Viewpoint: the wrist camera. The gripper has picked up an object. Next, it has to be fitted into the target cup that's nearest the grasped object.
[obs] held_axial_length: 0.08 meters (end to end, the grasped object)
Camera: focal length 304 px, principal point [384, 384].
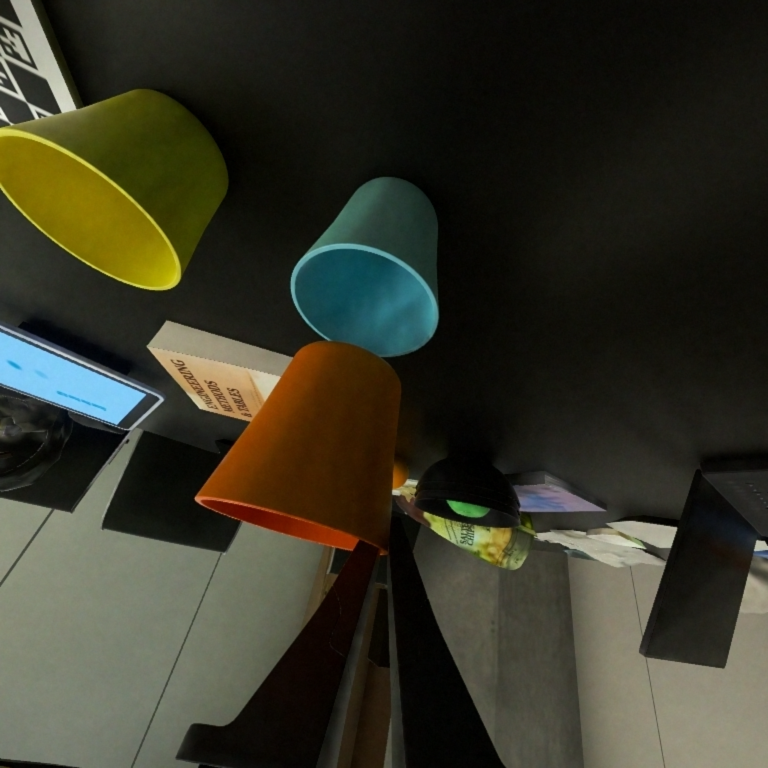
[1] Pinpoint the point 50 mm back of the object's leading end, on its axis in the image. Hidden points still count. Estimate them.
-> [319, 459]

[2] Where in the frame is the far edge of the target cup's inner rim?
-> [351, 349]

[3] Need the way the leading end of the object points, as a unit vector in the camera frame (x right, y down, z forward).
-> [0.22, -0.81, 0.54]

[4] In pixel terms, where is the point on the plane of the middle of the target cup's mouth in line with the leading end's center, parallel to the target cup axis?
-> [360, 337]

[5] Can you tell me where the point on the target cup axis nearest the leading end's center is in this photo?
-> [350, 350]

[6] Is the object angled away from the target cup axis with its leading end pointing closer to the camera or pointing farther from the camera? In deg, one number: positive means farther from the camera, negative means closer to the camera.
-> 3

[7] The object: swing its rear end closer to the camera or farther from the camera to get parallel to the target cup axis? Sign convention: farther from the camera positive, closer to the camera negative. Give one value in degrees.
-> 3

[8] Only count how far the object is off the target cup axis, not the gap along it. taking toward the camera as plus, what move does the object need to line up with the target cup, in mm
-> +22.3 mm

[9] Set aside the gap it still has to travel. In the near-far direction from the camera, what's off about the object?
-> It's too far from the camera.

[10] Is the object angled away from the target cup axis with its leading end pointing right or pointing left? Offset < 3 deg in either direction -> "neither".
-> neither
